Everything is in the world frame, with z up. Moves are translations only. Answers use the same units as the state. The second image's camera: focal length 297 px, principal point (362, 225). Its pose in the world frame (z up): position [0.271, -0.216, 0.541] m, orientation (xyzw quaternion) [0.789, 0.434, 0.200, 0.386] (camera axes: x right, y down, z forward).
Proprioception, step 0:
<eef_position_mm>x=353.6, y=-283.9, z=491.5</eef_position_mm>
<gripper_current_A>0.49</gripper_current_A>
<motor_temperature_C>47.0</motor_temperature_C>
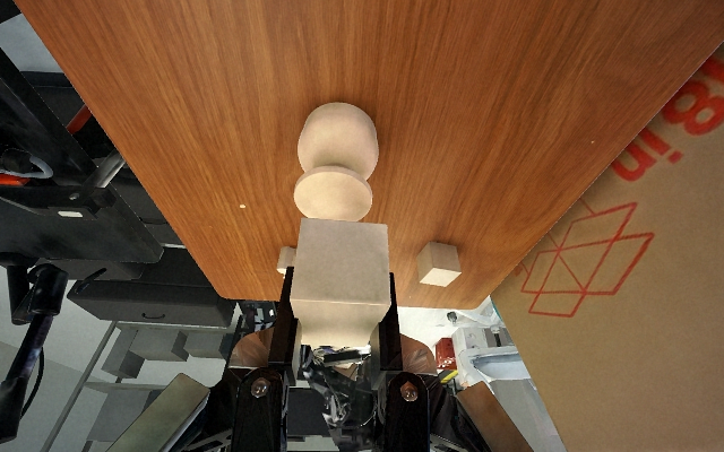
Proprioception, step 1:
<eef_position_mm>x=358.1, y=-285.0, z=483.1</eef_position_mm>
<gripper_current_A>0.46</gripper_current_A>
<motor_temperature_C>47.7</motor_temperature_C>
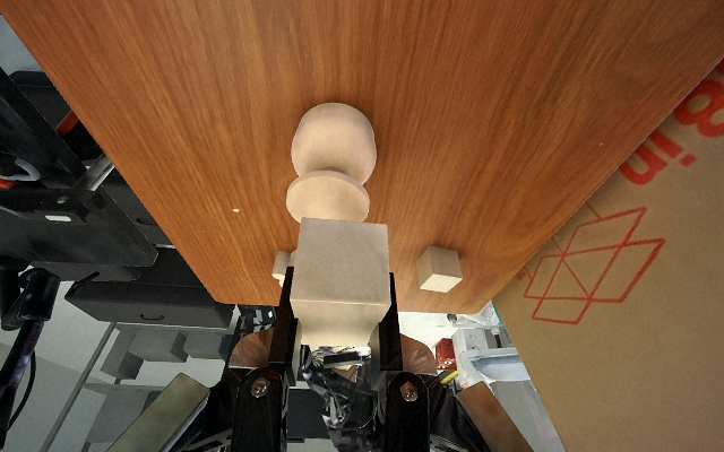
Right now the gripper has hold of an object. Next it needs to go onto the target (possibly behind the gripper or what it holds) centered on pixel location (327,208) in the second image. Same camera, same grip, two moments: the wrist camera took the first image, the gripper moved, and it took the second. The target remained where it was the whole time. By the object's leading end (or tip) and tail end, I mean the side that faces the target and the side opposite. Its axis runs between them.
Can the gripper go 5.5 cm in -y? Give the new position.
x=358.1, y=-340.0, z=483.1

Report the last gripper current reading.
0.46 A

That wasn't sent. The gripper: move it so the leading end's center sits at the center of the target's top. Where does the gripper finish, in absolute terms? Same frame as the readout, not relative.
x=354.5, y=-292.4, z=452.8
